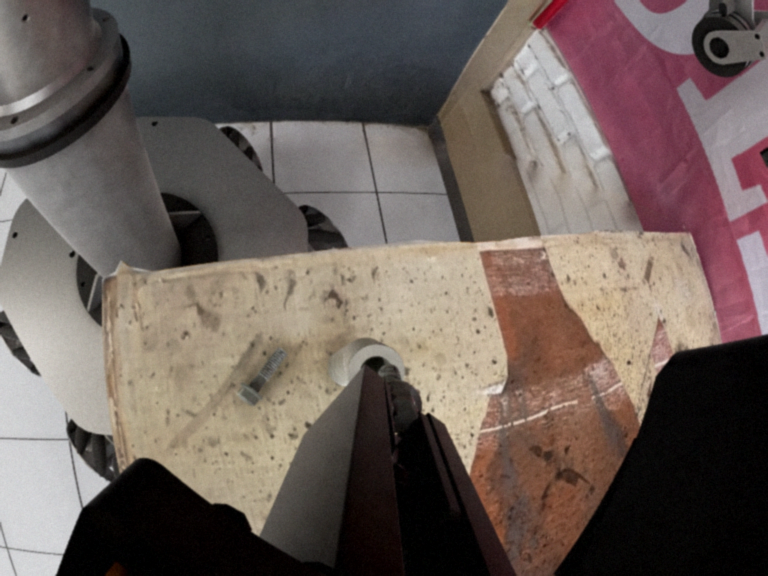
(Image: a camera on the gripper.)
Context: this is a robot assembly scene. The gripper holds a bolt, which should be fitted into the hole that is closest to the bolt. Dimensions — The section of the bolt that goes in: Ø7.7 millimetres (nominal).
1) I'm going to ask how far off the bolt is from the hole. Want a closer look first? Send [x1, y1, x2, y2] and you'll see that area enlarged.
[340, 330, 440, 430]
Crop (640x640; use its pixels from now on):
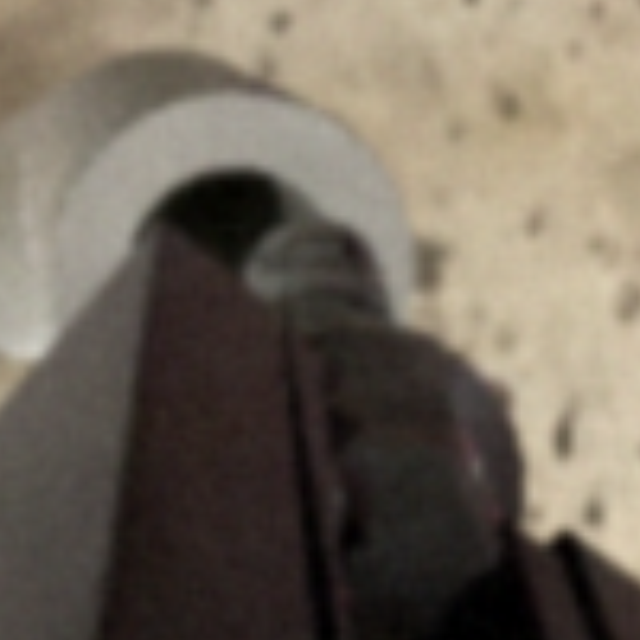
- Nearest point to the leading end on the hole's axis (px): (275, 319)
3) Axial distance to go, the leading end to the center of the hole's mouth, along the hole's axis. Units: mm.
Can't tell exactly from nearly end-on: roughly 7 to 23 mm. A side view would settle it.
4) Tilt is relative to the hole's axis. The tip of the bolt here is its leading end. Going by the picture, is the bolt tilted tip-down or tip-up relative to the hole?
tip-up
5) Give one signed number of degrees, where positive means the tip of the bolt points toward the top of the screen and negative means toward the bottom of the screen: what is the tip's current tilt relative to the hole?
8
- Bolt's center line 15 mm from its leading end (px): (328, 371)
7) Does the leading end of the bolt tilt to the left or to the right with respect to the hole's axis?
Right
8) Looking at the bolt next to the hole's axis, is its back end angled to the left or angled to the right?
Left
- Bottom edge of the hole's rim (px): (234, 379)
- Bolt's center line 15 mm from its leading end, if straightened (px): (362, 329)
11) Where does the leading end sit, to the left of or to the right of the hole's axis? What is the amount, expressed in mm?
2.1 mm right
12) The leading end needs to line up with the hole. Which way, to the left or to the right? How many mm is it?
2.1 mm left
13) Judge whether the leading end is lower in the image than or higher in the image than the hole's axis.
Higher
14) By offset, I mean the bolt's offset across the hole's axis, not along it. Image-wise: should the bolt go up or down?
Down
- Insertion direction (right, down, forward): [-0.15, 0.07, 0.99]
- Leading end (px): (312, 283)
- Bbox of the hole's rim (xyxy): [126, 167, 340, 378]
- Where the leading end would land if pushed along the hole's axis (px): (267, 241)
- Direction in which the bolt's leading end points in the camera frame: [-0.04, -0.07, 1.00]
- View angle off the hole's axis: 12°
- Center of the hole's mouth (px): (234, 274)
